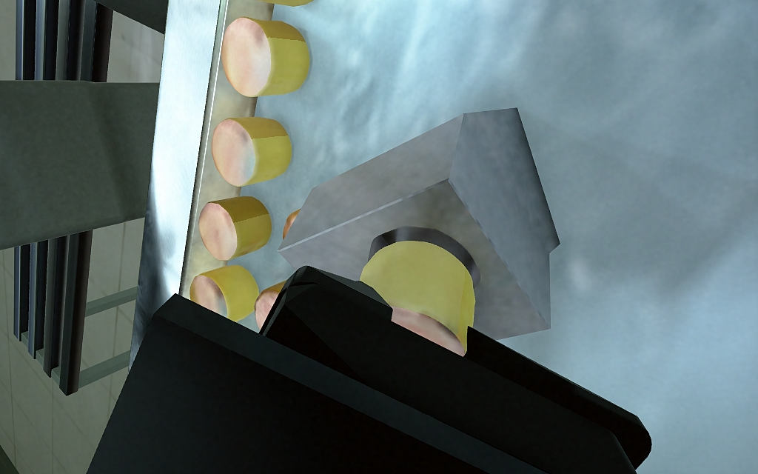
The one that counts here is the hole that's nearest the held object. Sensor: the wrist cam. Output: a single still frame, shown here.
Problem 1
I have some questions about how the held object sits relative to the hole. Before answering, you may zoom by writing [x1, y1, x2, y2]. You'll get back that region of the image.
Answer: [330, 140, 570, 380]
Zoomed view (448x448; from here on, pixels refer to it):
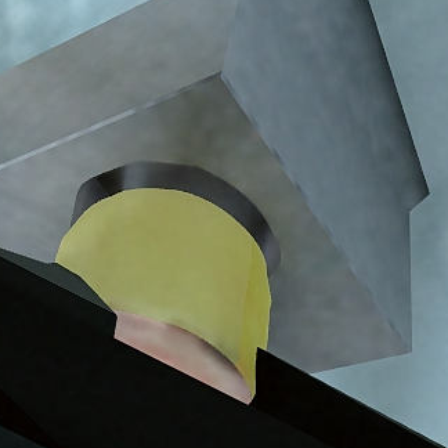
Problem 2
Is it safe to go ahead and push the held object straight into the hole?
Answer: Yes. It's lined up and straight, so slide it straight in.
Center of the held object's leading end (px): [169, 250]
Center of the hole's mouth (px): [172, 239]
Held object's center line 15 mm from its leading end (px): [154, 310]
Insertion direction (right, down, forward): [0.23, -0.65, 0.72]
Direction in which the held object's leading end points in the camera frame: [0.24, -0.65, 0.73]
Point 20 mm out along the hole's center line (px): [152, 320]
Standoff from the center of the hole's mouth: 2 mm
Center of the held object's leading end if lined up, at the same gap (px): [170, 248]
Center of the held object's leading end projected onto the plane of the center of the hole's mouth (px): [171, 241]
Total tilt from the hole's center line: 1°
